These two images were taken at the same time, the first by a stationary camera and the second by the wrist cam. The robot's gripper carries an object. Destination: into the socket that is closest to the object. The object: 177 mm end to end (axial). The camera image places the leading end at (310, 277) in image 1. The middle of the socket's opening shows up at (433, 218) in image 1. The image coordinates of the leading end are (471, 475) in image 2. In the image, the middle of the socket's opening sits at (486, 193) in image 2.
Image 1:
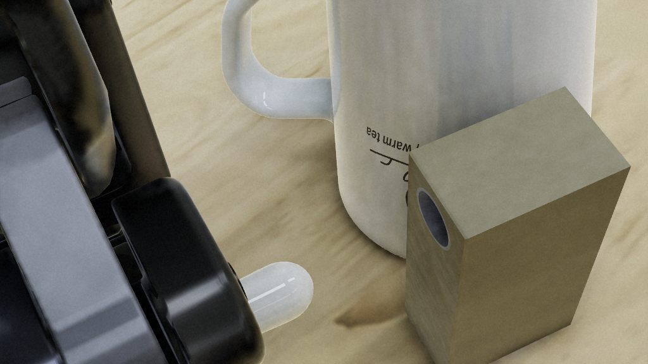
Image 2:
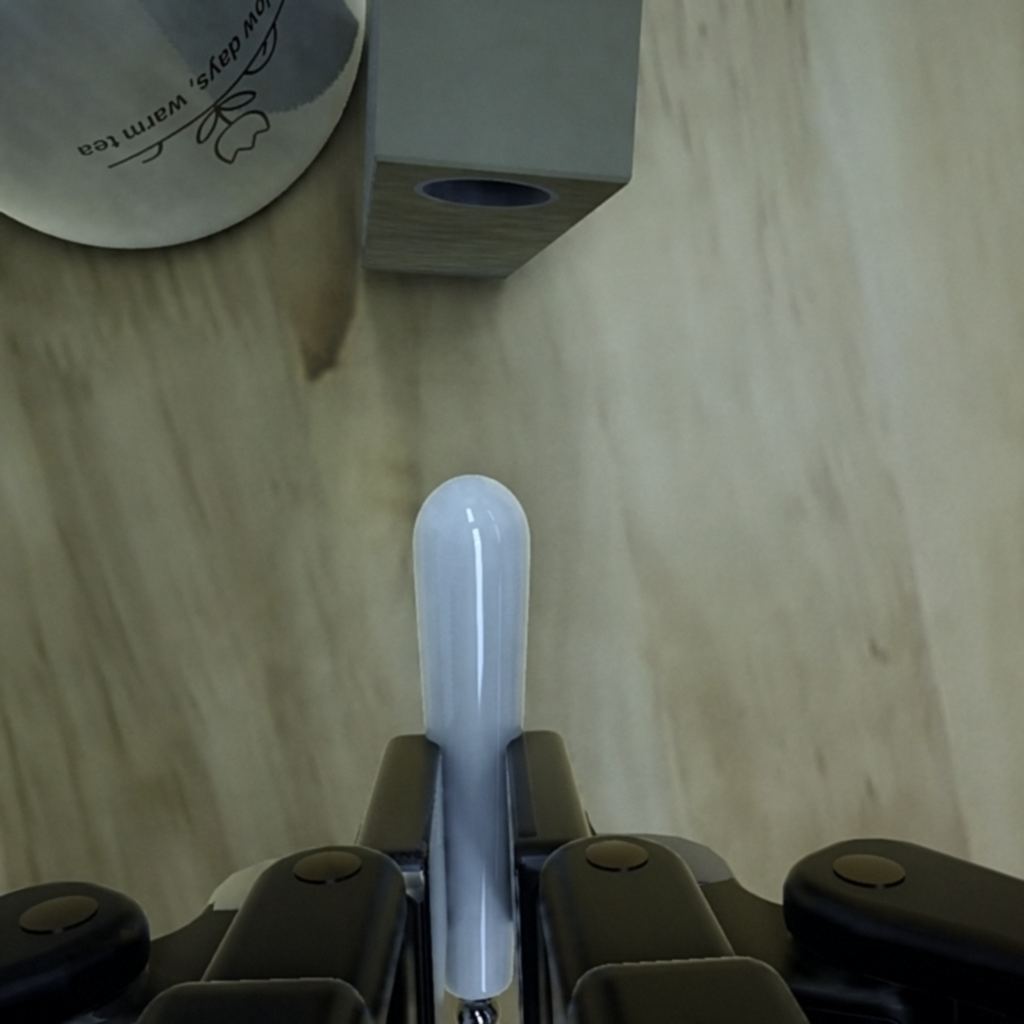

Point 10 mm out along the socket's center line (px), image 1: (394, 235)
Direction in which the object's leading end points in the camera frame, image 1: [0.89, -0.39, 0.26]
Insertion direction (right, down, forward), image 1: [0.91, -0.38, 0.19]
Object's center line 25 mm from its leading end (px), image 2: (473, 688)
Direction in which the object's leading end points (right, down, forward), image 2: [-0.01, -1.00, -0.05]
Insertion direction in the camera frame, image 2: [0.05, -0.99, -0.10]
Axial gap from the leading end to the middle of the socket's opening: 31.4 mm
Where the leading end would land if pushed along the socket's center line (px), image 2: (483, 198)
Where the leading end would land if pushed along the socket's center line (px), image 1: (432, 224)
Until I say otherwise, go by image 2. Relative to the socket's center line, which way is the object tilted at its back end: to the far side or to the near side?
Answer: Near side
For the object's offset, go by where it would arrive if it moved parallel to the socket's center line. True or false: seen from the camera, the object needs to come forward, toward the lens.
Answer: True
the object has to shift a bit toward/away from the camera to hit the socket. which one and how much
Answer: toward, 2.4 mm
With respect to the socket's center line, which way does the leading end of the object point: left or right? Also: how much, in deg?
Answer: 3° left
